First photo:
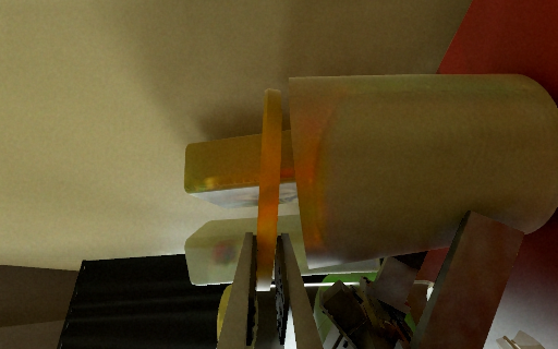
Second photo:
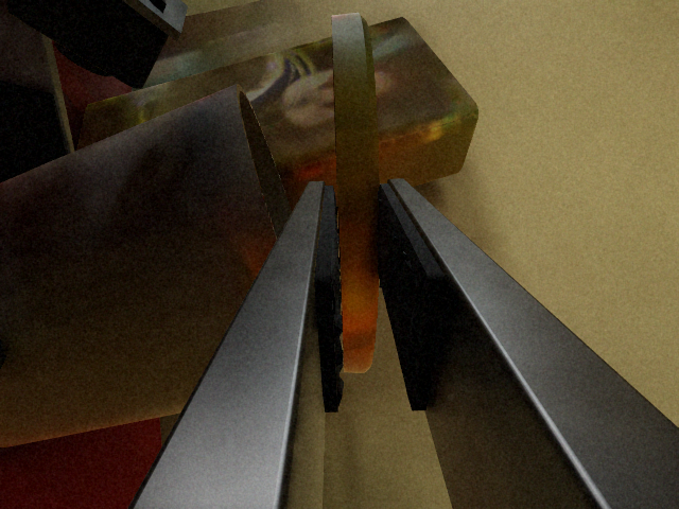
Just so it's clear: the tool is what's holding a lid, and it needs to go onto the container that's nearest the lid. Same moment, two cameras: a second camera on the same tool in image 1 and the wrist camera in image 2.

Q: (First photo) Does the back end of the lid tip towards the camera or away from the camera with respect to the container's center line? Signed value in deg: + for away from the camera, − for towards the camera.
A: -12
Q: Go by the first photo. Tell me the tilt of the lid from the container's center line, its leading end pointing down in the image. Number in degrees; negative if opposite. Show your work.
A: Leading end at [273, 190]
10 mm back along its center line: [259, 190]
If it were straight, that would be at [259, 192]
The difference has a component of 2.1 px up in the image
At about 1.36 px/mm, that's 2.1 / 1.36 = 1.5 mm
Its back end leans asin(1.5 / 10) = 9° that way, so its leading end points down in the image
So: 9
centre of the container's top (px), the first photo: [300, 175]
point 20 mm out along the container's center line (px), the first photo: [273, 178]
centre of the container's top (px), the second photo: [297, 248]
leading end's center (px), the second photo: [338, 219]
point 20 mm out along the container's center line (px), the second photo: [339, 235]
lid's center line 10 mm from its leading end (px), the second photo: [361, 218]
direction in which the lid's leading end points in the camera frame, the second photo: [-1.00, 0.04, 0.00]
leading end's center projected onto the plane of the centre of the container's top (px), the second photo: [291, 234]
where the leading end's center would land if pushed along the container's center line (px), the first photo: [301, 187]
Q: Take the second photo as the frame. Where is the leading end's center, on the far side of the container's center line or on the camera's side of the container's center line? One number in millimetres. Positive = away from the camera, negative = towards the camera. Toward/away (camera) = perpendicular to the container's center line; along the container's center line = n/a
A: -6.4
